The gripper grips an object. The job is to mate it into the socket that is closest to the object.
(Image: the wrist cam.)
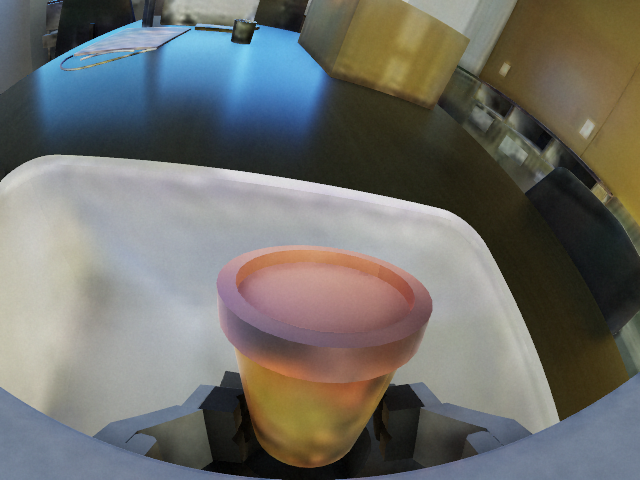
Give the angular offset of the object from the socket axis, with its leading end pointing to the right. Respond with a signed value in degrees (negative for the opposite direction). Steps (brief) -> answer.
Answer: Leading end at (305, 424)
50 mm back along its center line: (324, 297)
If it were straight, that would be at (328, 287)
The difference has a component of 2.4 px to the left
At about 4.07 px/mm, that's 2.4 / 4.07 = 0.6 mm
Its rear end leans asin(0.6 / 50) = 1° that way, so its leading end points to the right
Answer: 1

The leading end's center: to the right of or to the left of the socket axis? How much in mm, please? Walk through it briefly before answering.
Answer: Leading end at (305, 424), socket at (303, 435)
Gap along the axis ≈ 5.5 mm
Pushed straight in, it lands at (304, 434)
Its miss has a component of 0.4 px to the right
Scale that way ≈ 2.93 px/mm
Offset = 0.4 / 2.93 = 0.1 mm
Answer: right, 0.1 mm

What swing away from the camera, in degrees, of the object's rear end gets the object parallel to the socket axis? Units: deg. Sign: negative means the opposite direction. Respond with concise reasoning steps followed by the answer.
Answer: If it were straight, the object would be seen about 43° from end-on
It's seen about 36° from end-on
Its rear end leans 43 - 36 = 7° nearer to the camera, so its leading end points further from the camera
Answer: 7

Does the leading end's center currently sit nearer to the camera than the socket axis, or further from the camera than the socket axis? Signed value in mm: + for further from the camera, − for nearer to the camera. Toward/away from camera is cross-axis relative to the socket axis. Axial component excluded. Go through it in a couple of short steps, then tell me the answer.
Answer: Leading end at (305, 424), socket at (303, 435)
Gap along the axis ≈ 5.5 mm
Pushed straight in, it lands at (304, 434)
Its miss has a component of 0.9 px further from the camera
Scale that way ≈ 2.04 px/mm
Offset = 0.9 / 2.04 = 0.4 mm
Answer: 0.4

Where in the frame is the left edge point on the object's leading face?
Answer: (254, 414)

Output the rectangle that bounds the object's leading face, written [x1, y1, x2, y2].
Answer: [253, 388, 357, 468]

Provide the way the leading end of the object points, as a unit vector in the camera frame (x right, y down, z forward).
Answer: [-0.11, 0.95, 0.29]

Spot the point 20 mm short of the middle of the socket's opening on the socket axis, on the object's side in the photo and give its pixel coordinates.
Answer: (310, 394)
